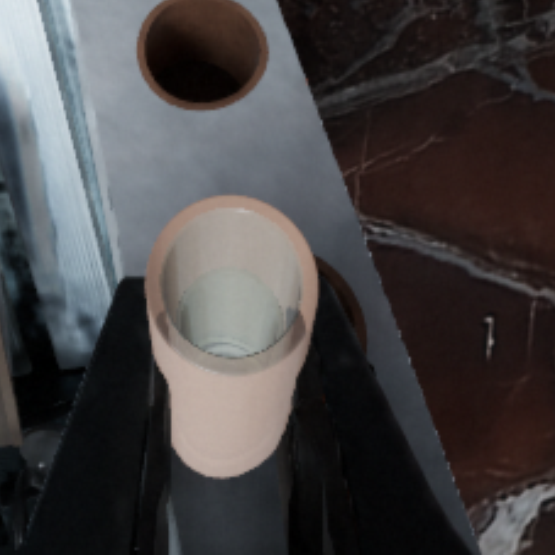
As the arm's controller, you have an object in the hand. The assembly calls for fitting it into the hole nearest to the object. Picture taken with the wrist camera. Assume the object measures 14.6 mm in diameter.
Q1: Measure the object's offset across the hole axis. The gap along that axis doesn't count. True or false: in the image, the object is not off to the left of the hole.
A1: False

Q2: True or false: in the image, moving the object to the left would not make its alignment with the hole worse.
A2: False

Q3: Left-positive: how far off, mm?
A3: 8.4 mm

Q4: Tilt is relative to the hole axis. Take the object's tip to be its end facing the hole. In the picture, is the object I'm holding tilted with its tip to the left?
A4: No

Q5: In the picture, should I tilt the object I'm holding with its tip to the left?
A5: Yes

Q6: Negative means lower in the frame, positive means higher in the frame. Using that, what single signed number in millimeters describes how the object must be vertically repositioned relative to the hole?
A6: +9.2 mm

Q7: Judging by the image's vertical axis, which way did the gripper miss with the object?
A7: Down

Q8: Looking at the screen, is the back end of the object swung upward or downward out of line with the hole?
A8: upward

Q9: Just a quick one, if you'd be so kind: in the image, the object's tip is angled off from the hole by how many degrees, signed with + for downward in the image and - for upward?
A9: +5°
